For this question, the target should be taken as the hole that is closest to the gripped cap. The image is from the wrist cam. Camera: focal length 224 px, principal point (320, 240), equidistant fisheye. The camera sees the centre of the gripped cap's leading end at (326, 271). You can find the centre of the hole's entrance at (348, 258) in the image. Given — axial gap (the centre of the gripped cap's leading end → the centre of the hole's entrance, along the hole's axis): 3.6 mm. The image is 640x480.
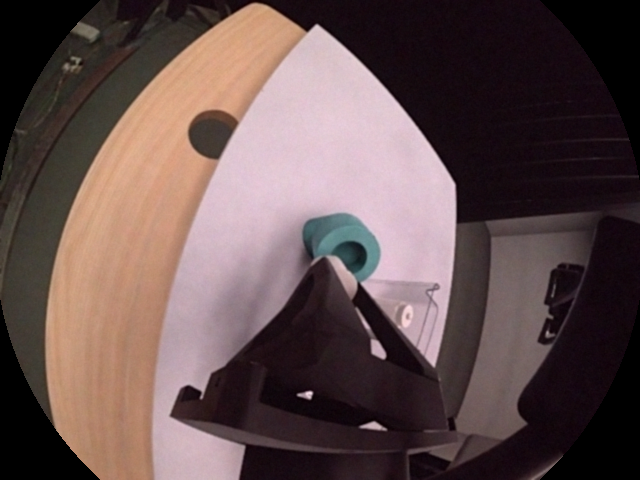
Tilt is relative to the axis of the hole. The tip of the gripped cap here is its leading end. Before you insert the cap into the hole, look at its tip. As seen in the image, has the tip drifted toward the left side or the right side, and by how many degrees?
The left side, 5 degrees
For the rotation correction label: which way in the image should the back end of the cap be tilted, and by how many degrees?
Left, 5°
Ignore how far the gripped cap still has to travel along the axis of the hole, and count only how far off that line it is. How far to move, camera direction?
1.6 mm toward the camera.
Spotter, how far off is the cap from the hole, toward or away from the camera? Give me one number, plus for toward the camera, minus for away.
-1.6 mm
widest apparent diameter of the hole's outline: 39 px
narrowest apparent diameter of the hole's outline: 33 px
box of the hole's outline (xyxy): [329, 240, 367, 275]
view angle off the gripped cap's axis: 28 degrees
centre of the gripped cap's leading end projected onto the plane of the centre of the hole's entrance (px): (325, 268)
